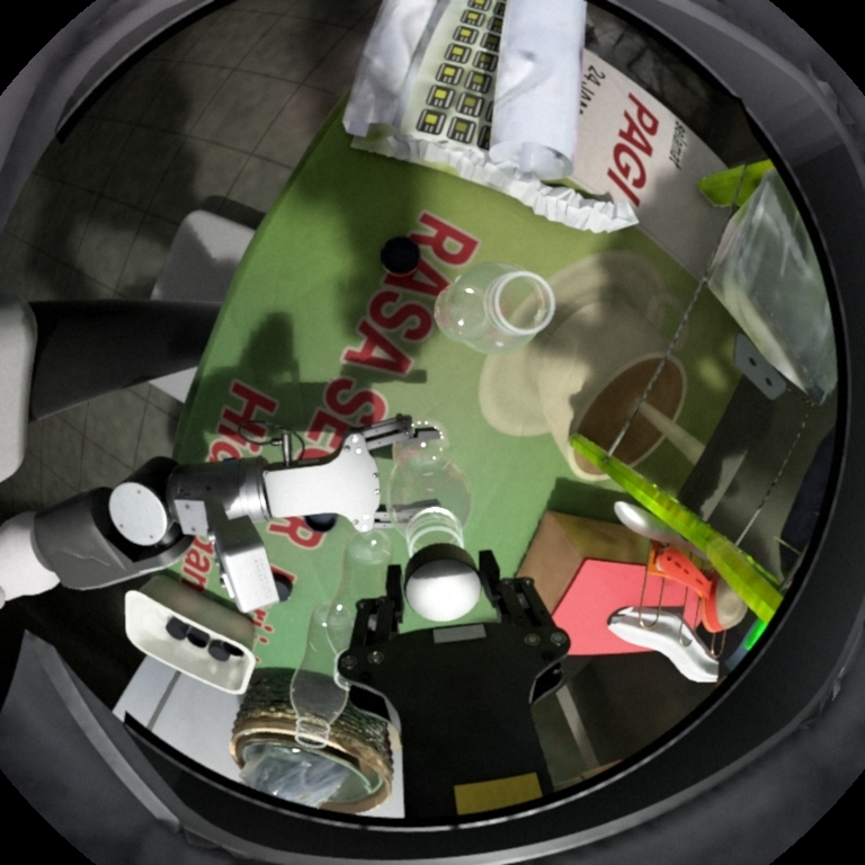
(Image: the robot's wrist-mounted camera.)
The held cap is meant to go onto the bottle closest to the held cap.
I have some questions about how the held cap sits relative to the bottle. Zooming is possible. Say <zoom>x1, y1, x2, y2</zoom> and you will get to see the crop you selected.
<zoom>380, 500, 510, 630</zoom>
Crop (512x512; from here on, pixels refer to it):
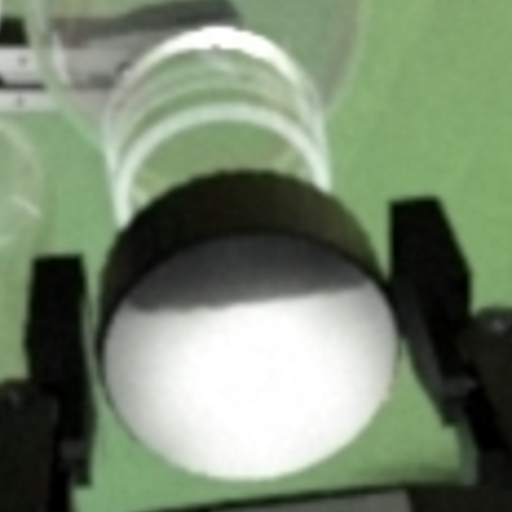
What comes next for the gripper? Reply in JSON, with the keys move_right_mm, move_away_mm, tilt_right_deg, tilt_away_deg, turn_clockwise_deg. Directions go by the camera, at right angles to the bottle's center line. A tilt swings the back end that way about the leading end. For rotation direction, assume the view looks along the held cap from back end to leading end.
{"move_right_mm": -0.3, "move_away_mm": -1.7, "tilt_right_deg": 0, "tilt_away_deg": 8, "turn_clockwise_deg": 0}
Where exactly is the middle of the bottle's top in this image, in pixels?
(223, 201)
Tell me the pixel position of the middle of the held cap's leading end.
(240, 295)
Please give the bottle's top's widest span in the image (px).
218 px
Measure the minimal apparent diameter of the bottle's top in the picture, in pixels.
177 px
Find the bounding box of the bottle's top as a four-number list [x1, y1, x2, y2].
[114, 109, 332, 287]
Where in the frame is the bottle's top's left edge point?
(114, 217)
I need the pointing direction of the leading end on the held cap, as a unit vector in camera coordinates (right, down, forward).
[-0.06, -0.14, 0.99]
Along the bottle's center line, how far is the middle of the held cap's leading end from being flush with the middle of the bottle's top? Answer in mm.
21 mm
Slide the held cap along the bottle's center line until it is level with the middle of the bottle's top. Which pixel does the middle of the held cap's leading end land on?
(227, 210)
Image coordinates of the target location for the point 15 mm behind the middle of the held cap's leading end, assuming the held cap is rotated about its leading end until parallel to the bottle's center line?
(250, 364)
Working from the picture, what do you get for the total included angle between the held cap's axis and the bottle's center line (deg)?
8°
